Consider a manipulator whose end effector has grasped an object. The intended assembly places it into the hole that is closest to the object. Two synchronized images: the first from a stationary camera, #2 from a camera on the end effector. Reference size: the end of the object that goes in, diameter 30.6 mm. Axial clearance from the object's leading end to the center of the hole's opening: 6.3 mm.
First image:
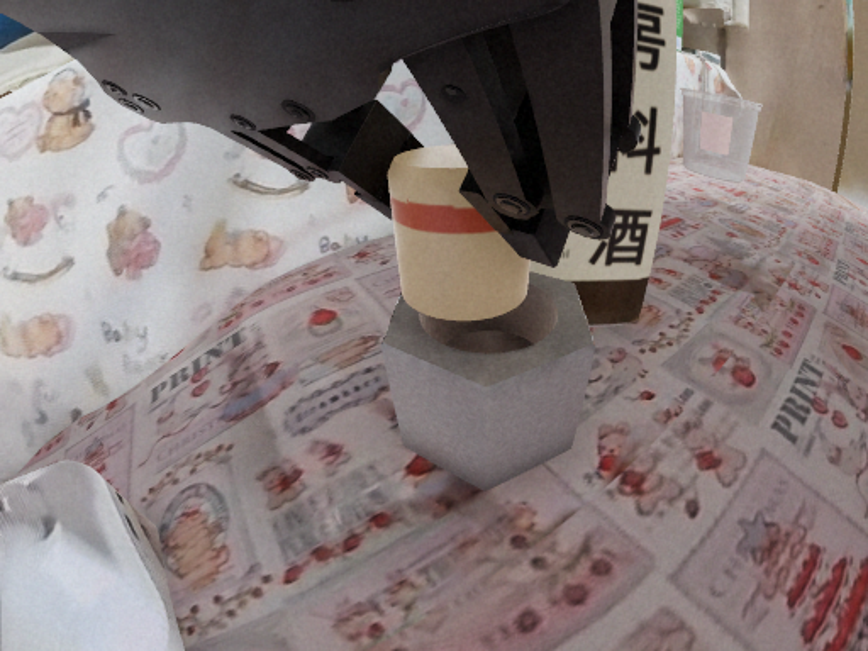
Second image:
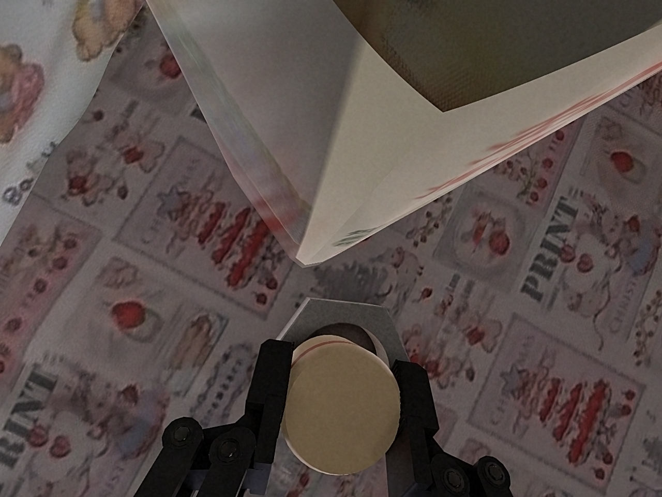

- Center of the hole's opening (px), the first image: (488, 309)
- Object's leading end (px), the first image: (464, 285)
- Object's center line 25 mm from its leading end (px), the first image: (461, 182)
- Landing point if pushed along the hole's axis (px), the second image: (326, 377)
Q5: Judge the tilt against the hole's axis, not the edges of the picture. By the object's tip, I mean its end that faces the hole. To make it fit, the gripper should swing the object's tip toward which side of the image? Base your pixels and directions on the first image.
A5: Right
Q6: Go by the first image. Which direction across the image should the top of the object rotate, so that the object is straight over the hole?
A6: Left
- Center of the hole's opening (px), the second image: (341, 372)
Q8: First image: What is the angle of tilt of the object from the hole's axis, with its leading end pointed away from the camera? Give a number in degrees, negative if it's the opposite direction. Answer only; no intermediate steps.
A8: 0
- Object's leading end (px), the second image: (327, 381)
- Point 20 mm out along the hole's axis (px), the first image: (486, 232)
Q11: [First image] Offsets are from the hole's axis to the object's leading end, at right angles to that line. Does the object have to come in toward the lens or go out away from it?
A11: in
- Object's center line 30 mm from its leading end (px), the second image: (342, 410)
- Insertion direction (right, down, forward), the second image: [-0.10, 0.12, 0.99]
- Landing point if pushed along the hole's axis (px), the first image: (465, 307)
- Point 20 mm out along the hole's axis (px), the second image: (351, 387)
